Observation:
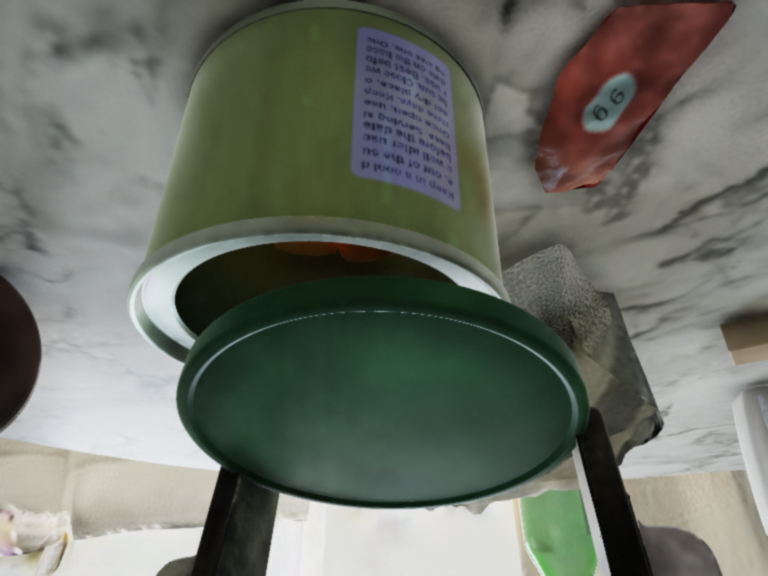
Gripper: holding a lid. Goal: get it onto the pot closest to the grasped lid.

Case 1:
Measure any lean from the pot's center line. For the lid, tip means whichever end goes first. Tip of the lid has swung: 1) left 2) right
2
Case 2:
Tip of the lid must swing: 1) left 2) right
1
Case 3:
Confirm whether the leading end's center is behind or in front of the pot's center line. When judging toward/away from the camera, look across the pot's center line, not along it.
Behind
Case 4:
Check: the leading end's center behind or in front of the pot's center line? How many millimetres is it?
6.2 mm behind
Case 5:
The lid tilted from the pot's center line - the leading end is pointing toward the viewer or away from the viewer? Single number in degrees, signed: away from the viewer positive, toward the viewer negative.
14
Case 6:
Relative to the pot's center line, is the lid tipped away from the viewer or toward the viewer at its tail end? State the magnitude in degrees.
14° toward
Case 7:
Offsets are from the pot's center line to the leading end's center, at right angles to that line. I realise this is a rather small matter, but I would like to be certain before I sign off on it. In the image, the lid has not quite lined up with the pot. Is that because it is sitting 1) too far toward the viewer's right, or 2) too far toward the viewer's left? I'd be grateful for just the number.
1
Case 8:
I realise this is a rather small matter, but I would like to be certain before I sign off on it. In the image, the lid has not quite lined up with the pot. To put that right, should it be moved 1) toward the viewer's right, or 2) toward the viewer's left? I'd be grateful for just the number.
2
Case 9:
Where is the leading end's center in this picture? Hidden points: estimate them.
[382, 410]
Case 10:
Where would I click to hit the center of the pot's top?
[324, 338]
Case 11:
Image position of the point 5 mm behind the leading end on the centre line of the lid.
[382, 429]
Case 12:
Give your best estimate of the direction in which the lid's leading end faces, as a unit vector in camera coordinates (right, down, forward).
[0.02, -0.72, 0.69]
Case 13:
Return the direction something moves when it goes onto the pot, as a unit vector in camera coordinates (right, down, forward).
[0.00, -0.87, 0.49]
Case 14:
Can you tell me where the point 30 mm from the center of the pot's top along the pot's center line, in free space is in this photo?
[316, 472]
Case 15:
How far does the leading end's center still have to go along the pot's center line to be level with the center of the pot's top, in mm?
15.0 mm
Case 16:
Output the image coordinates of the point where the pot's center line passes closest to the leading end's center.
[320, 400]
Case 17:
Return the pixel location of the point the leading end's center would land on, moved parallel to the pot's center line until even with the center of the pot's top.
[382, 349]
